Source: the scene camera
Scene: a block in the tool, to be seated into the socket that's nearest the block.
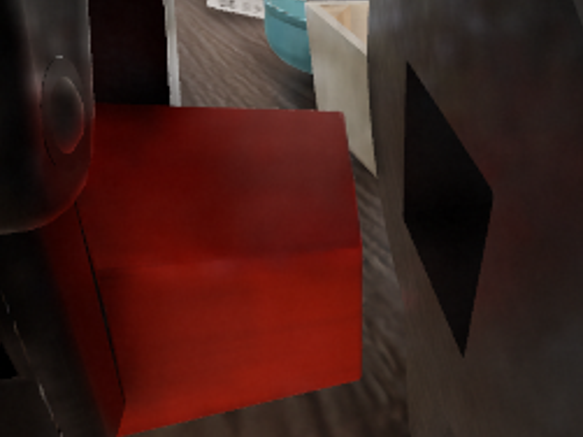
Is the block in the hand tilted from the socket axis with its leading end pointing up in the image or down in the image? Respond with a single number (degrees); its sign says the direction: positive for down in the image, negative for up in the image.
6
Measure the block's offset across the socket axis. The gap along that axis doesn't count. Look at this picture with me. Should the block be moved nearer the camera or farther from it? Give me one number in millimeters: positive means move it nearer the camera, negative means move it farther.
+2.8 mm
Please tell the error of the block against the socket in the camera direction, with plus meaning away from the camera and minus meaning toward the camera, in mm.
+2.8 mm
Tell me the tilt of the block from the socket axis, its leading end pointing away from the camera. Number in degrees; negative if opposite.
-3
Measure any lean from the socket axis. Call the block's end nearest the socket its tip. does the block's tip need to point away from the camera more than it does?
yes
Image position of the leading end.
(354, 243)
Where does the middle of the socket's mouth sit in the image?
(435, 209)
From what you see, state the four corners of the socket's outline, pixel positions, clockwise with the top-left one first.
(406, 56), (494, 193), (464, 360), (402, 218)
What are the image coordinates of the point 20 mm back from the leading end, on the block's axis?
(178, 260)
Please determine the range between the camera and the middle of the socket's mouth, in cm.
7.4 cm
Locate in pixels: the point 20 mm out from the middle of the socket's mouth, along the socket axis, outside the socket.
(286, 235)
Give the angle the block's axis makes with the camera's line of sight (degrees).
87°
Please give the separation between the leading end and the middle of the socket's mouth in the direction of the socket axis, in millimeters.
11.9 mm
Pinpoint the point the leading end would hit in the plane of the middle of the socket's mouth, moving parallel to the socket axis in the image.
(433, 227)
